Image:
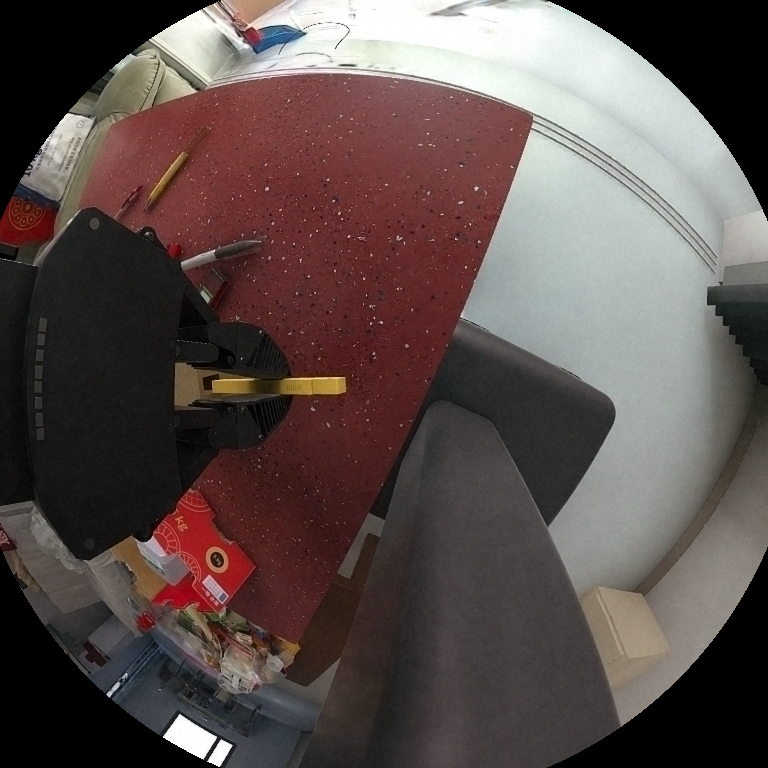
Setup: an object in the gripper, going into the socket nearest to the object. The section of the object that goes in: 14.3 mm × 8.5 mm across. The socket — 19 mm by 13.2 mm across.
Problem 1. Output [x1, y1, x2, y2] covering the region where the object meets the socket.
[190, 330, 290, 430]
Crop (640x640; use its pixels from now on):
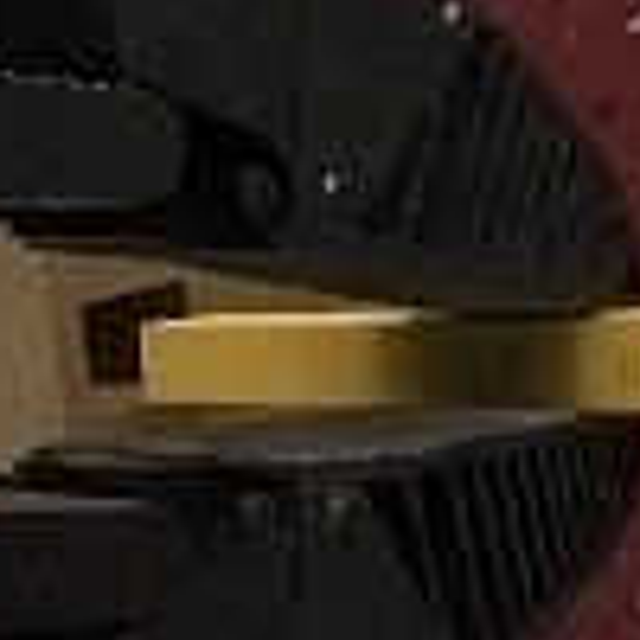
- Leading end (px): (183, 356)
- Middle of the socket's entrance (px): (140, 346)
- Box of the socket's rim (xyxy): [79, 278, 199, 418]
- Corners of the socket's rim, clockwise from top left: (79, 305), (184, 278), (199, 384), (95, 418)
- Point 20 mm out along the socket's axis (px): (261, 342)
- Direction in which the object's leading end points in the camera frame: [-0.96, 0.00, 0.28]
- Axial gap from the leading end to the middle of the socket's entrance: 7.5 mm
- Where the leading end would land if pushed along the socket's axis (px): (140, 358)
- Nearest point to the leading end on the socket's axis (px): (184, 345)
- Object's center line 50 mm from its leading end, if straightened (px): (530, 347)

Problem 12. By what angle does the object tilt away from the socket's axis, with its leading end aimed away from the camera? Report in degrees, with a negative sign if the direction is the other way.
6

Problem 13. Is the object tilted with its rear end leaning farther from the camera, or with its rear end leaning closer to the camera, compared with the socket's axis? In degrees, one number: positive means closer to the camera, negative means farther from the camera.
6

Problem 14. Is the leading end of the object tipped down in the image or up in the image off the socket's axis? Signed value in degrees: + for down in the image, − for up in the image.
-1

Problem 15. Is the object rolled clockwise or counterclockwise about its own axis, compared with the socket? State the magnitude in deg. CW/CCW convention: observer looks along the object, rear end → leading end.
Clockwise, 5°

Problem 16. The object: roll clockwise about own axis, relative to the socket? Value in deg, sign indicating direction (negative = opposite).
5

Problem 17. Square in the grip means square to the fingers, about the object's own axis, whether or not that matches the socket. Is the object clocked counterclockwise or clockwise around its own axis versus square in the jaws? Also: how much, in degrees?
Counterclockwise, 7°
